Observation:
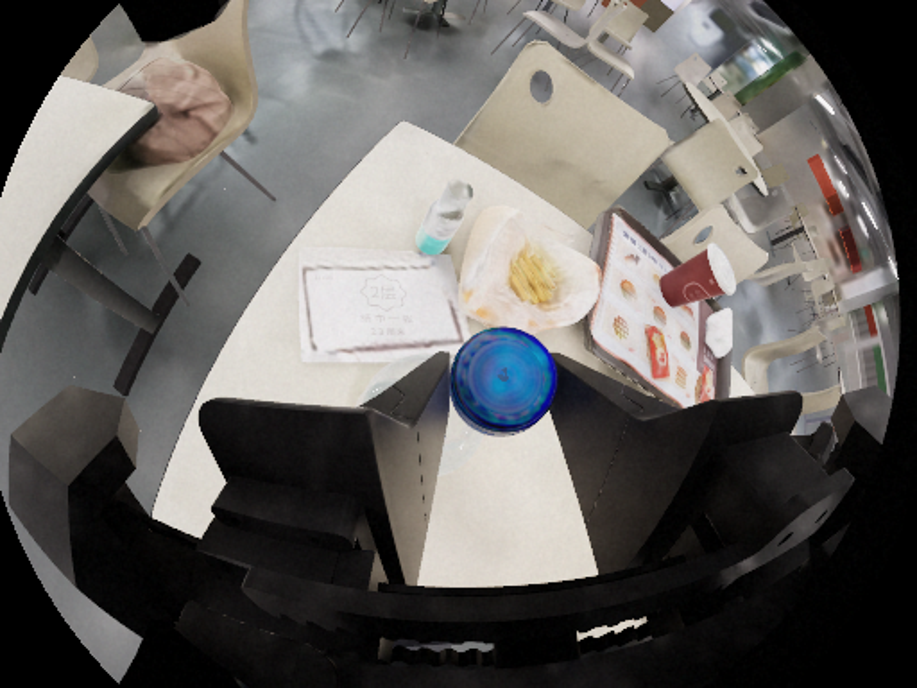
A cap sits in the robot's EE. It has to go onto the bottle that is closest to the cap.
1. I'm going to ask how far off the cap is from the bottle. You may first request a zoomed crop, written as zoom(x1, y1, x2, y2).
zoom(380, 290, 600, 510)
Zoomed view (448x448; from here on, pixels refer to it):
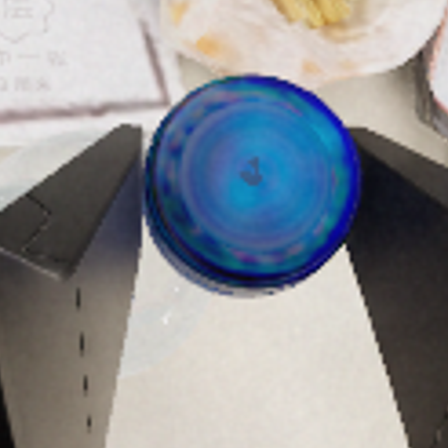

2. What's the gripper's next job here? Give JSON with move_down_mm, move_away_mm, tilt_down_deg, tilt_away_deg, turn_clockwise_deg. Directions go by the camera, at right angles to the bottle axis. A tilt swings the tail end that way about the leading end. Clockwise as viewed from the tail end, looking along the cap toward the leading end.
{"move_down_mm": 6.0, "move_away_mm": -6.1, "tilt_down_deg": 9, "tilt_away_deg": 18, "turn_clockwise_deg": 0}
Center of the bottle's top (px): (146, 246)
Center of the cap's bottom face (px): (243, 198)
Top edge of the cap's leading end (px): (225, 104)
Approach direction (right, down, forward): [-0.34, 0.22, 0.91]
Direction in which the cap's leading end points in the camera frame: [-0.01, 0.34, 0.94]
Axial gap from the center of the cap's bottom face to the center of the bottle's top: 33.0 mm
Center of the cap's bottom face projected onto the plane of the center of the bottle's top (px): (170, 213)
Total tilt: 20.5 degrees
